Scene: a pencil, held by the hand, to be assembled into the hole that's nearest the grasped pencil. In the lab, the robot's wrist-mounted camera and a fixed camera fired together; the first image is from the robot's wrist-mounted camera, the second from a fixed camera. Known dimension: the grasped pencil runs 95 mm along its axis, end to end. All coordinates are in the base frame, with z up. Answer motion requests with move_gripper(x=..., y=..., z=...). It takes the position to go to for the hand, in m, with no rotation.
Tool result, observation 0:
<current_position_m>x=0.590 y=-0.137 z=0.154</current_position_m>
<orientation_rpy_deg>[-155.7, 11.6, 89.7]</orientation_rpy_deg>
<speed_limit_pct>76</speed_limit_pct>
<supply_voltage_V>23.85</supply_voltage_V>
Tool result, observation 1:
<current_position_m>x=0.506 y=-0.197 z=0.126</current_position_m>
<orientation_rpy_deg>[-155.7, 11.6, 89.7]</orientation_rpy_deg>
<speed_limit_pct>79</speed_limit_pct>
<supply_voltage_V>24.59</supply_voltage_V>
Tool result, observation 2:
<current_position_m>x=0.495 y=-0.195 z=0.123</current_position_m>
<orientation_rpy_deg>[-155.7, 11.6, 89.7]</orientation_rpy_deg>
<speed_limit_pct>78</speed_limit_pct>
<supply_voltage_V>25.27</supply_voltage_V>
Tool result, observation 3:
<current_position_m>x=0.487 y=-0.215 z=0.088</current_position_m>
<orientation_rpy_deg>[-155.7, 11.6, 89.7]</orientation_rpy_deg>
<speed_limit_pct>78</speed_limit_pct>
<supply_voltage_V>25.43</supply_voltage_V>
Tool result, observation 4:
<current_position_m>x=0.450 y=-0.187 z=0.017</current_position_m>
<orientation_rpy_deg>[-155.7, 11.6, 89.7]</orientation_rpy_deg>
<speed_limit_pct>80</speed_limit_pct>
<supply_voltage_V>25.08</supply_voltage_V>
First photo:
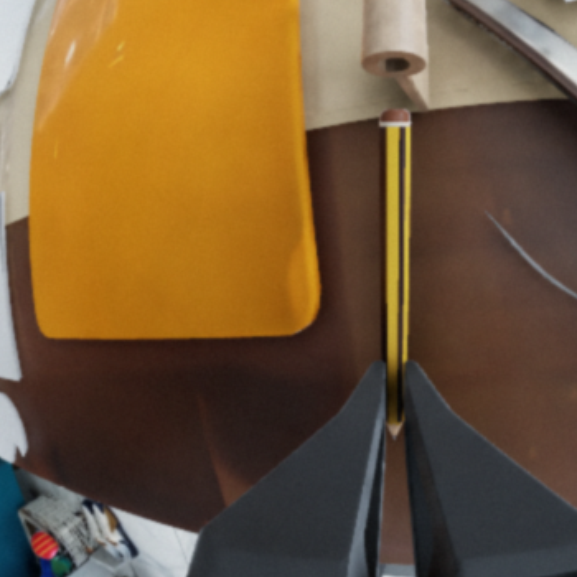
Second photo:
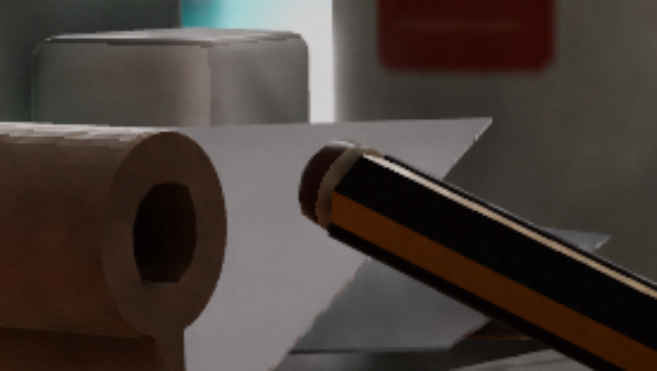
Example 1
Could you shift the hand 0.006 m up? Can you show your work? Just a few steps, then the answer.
Now at x=0.450 y=-0.187 z=0.017
Move by x=0.000 y=0.000 z=0.006
x: 0.450 + 0.000 = 0.450
y: -0.187 + 0.000 = -0.187
z: 0.017 + 0.006 = 0.023
So: move_gripper(x=0.450, y=-0.187, z=0.023)
